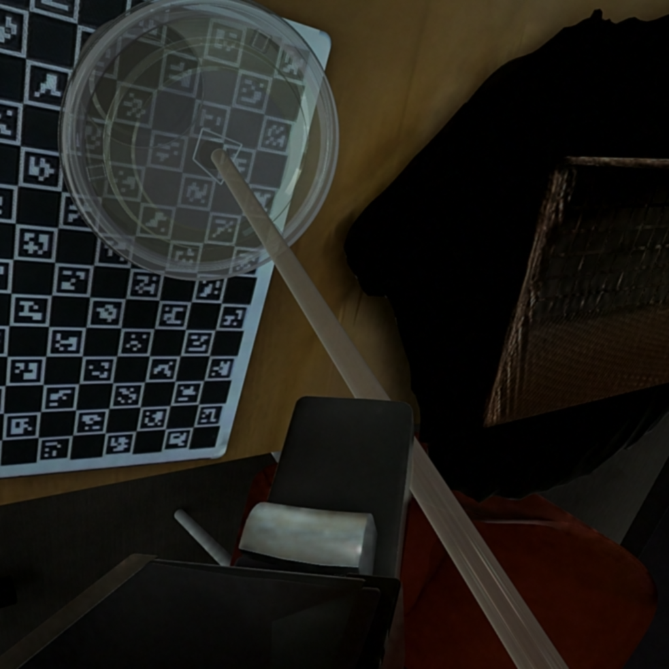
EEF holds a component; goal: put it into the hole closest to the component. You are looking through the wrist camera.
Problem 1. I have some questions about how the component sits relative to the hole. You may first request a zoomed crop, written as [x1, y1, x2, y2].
[180, 100, 280, 200]
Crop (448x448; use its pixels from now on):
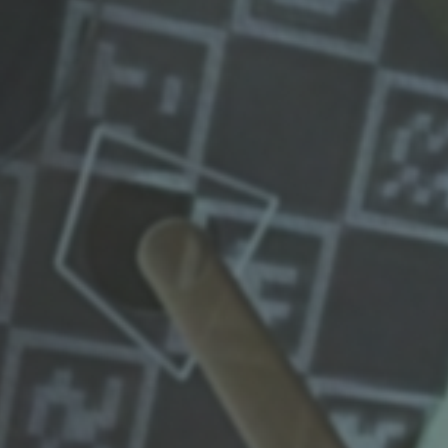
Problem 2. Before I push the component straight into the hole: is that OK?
No. Tilt the component's tail end 4.0 degrees right and 5.2 degrees toward the top of the picture, pivoting on its leading end. Then push it straight in.
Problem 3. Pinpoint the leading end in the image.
(175, 254)
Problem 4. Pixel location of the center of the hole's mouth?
(172, 253)
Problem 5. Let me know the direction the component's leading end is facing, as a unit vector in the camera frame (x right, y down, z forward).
[-0.37, -0.58, 0.72]
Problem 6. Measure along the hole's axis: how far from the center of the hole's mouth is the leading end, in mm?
0.7 mm
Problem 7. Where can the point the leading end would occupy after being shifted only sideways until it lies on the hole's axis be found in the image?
(175, 256)
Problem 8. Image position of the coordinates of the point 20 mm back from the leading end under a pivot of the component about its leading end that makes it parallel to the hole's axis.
(255, 328)
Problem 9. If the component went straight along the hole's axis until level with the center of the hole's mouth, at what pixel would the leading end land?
(173, 252)
